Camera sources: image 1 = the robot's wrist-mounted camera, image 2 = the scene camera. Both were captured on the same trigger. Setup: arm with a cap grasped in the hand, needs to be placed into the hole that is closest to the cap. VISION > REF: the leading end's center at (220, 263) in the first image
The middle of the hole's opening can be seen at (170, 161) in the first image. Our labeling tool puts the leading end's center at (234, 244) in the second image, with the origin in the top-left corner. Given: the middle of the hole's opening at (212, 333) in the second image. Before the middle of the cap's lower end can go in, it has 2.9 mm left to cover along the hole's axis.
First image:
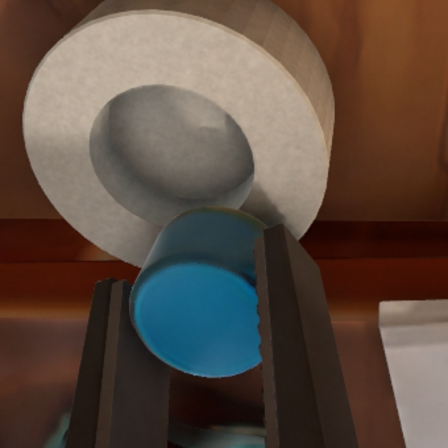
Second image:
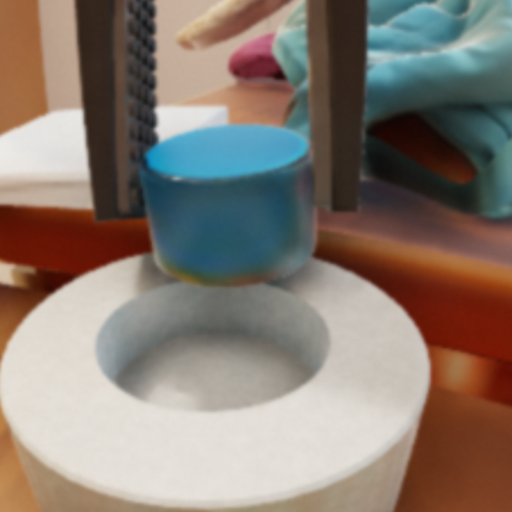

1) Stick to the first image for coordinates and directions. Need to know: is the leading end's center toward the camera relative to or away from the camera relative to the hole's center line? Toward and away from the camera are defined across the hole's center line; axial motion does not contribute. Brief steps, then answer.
The first image: leading end at (220, 263), hole at (170, 161)
The second image: leading end at (234, 244), hole at (212, 333)
Let g be the gap along the axis, d the offset away from the first image's camera, and s the offset to the right in the first image
s ≈ 19.3 mm
In the first image it looks 16.3 mm out along the axis: 0.6 g + 0.8 d - 0.09 s = 16.3
In the second image it looks 5.0 mm across the axis (right is positive): 0.81 d - 0.59 s = 5.0
Solving: g = 3.1 mm, d = 20.2 mm
Answer: Away
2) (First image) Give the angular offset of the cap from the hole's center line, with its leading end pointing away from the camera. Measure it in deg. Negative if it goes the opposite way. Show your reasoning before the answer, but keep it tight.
If it were straight, the cap would be seen about 43° from end-on
It's seen about 37° from end-on
Its back end leans 43 - 37 = 6° toward the camera, so its leading end points away from the camera
Answer: +6
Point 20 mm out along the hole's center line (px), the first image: (142, 216)
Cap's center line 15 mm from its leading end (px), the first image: (207, 304)
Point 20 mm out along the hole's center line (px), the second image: (208, 215)
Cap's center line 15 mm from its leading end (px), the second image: (228, 175)
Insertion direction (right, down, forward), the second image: [-0.02, 0.76, 0.65]
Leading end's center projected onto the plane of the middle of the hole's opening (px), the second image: (234, 257)
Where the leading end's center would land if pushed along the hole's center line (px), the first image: (223, 255)
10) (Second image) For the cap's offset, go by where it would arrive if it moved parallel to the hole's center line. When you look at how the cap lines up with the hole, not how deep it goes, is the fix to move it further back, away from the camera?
No
